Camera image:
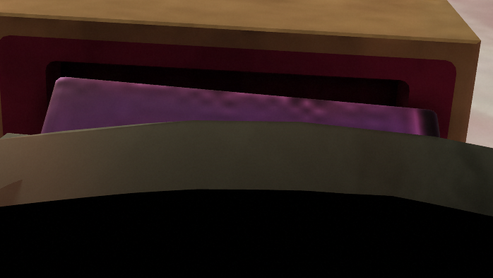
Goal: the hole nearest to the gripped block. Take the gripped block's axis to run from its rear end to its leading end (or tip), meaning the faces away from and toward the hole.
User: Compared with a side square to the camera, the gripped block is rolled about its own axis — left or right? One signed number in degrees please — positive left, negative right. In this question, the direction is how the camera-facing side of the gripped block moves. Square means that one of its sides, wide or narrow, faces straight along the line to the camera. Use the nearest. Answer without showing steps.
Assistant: -1

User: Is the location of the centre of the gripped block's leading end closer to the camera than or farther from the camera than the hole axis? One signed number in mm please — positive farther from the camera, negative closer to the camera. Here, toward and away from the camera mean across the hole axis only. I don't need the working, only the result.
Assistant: -3

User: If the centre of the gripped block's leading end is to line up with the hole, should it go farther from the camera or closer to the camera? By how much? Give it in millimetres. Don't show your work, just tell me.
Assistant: 3 mm farther

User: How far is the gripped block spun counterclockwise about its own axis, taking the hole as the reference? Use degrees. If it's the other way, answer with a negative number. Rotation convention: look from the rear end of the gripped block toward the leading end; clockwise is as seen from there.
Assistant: -2

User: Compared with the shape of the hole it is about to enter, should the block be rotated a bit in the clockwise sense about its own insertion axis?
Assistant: No

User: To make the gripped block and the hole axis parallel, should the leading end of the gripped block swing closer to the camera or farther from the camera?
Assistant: farther

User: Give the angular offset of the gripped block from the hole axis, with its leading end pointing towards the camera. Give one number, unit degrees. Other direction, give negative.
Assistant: 22

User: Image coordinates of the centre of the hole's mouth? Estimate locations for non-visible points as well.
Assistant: [227, 157]

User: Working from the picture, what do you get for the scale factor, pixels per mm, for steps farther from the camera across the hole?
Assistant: 5.0

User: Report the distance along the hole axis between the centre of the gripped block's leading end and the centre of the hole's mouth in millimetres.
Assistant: 8 mm

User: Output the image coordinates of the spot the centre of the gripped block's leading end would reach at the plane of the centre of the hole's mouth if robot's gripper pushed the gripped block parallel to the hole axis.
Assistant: [244, 144]
